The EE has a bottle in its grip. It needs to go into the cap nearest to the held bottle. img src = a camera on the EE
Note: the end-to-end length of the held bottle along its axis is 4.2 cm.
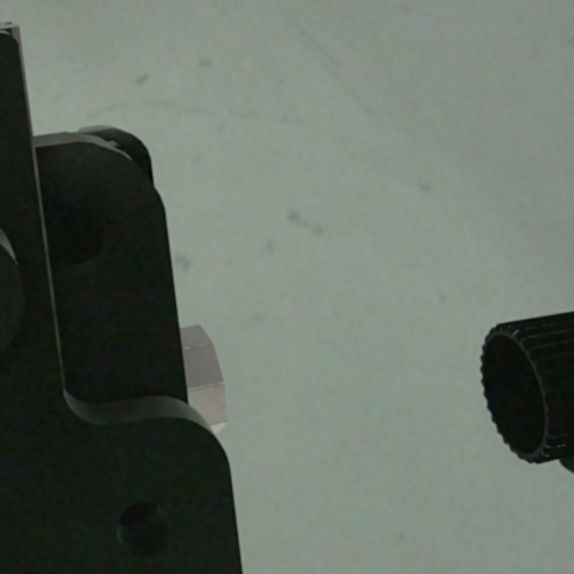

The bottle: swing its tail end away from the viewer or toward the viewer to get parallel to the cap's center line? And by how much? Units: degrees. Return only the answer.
0°
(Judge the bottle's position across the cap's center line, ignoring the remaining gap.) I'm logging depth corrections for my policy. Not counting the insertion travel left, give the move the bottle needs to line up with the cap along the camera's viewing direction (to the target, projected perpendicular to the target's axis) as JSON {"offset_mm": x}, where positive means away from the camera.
{"offset_mm": -1.3}
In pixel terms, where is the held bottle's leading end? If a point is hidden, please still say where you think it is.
(209,378)
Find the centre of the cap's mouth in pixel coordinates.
(512,394)
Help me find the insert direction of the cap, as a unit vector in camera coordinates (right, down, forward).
[0.97, -0.15, 0.19]
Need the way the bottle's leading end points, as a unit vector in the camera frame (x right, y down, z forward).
[0.97, -0.16, 0.19]
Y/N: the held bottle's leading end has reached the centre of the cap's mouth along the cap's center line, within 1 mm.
no
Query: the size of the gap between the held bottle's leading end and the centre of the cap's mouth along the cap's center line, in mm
33.8
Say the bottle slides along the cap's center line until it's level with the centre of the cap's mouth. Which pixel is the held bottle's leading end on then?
(489,323)
